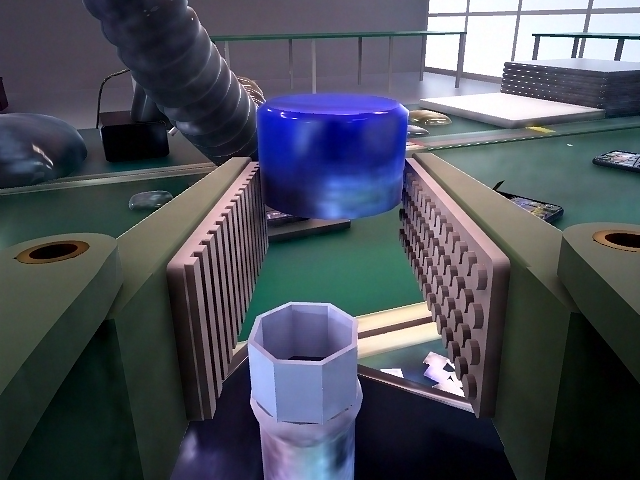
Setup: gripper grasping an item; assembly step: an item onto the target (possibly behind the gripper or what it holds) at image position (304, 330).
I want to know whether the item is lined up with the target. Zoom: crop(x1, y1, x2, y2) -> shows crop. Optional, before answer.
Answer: crop(100, 90, 490, 480)
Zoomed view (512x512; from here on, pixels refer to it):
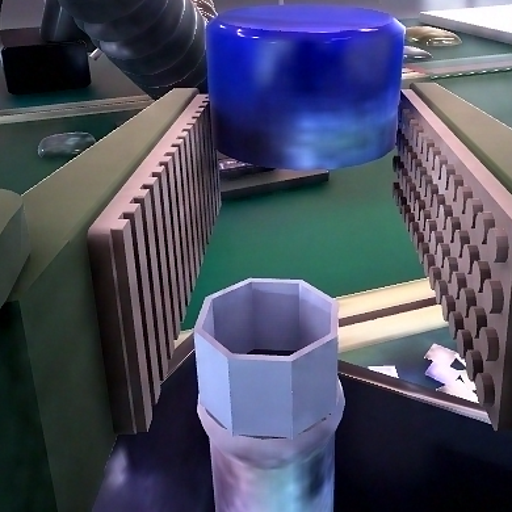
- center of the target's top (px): (268, 315)
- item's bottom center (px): (303, 136)
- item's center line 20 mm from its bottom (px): (304, 26)
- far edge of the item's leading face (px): (300, 109)
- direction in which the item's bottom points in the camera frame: [0.00, 0.91, 0.41]
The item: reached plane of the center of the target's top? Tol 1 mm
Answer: no
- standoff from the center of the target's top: 33.0 mm
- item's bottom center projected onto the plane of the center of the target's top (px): (303, 288)
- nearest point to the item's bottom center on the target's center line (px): (263, 154)
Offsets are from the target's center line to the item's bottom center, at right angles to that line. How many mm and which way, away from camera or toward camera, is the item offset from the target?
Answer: 9.5 mm away from the camera.
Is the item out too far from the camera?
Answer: Yes
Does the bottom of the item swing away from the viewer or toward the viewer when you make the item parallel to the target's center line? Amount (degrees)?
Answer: 0.0°
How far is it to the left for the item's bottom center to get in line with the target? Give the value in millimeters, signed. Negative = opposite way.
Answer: 7.2
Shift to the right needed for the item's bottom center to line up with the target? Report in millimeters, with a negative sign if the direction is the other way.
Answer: -7.2
